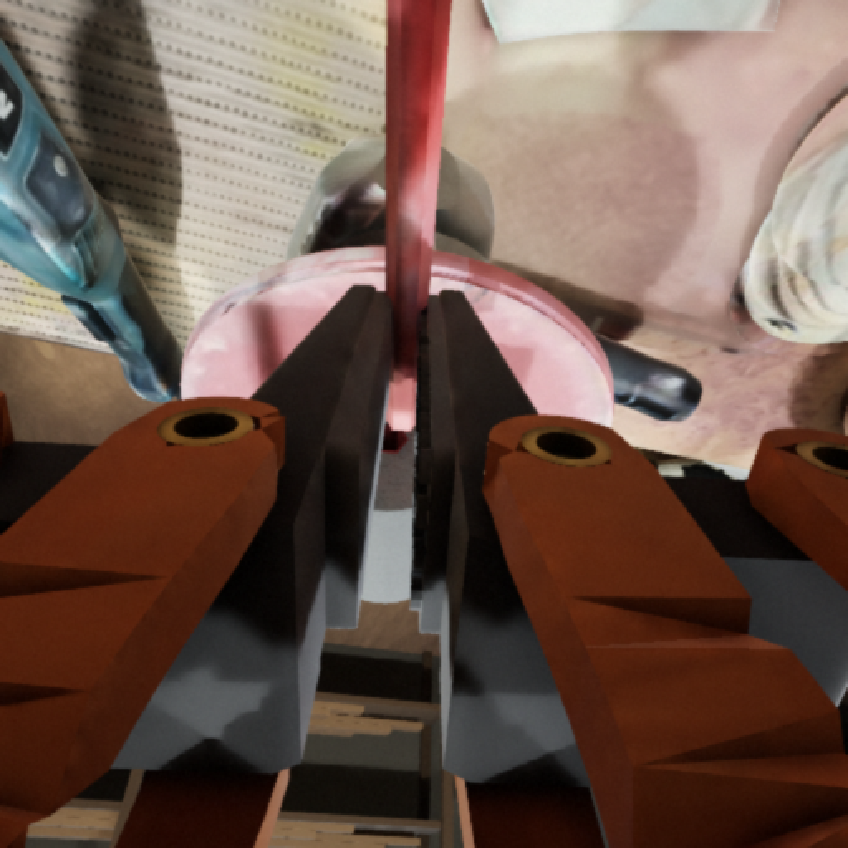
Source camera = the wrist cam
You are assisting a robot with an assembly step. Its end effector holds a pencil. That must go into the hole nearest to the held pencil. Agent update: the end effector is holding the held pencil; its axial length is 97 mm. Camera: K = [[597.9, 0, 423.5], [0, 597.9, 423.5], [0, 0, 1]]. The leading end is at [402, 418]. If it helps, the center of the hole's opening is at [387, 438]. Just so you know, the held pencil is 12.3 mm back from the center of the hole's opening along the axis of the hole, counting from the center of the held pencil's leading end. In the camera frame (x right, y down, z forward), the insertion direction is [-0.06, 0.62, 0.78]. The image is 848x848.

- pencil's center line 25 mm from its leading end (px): [405, 335]
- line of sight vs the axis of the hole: 36.8°
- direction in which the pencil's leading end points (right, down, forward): [-0.05, 0.61, 0.79]
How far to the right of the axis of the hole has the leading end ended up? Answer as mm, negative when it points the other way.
+3.1
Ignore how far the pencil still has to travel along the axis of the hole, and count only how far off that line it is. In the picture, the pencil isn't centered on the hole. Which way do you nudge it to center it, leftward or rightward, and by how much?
Leftward, 3.1 mm
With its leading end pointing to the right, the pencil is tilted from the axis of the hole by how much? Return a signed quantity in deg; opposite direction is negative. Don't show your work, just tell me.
+0.3
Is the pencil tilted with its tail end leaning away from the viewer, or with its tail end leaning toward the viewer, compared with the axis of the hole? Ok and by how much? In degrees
0.4° toward
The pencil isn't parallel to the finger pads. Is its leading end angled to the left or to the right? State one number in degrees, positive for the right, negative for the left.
+0.1
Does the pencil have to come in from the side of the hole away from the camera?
No
